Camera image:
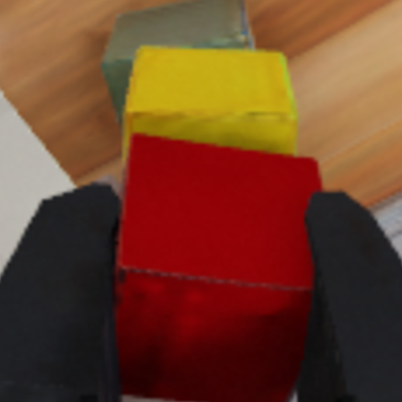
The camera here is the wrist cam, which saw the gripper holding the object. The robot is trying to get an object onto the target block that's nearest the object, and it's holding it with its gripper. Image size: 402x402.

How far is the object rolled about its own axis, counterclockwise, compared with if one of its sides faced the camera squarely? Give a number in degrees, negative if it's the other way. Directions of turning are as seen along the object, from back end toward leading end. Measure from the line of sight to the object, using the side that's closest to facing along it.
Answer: -11
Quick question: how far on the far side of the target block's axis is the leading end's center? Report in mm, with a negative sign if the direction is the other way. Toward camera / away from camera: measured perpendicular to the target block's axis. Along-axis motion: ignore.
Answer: +0.3
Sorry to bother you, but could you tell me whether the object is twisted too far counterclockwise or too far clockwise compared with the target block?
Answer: Clockwise
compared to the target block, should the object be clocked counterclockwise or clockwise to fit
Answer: counterclockwise
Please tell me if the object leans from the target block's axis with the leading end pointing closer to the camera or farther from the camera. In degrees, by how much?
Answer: 8° closer
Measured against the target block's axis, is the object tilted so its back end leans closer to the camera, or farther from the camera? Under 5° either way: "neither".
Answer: Farther
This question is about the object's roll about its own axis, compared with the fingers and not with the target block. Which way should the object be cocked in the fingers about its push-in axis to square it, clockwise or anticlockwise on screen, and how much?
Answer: anticlockwise, 10°
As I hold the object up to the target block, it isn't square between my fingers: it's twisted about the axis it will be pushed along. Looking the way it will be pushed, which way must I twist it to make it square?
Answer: Counterclockwise
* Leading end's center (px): [208, 211]
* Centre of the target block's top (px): [208, 189]
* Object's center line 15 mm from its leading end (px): [209, 277]
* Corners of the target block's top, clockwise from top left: [123, 110], [301, 116], [286, 259], [124, 254]
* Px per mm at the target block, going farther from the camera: 4.9
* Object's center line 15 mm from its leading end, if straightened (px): [208, 267]
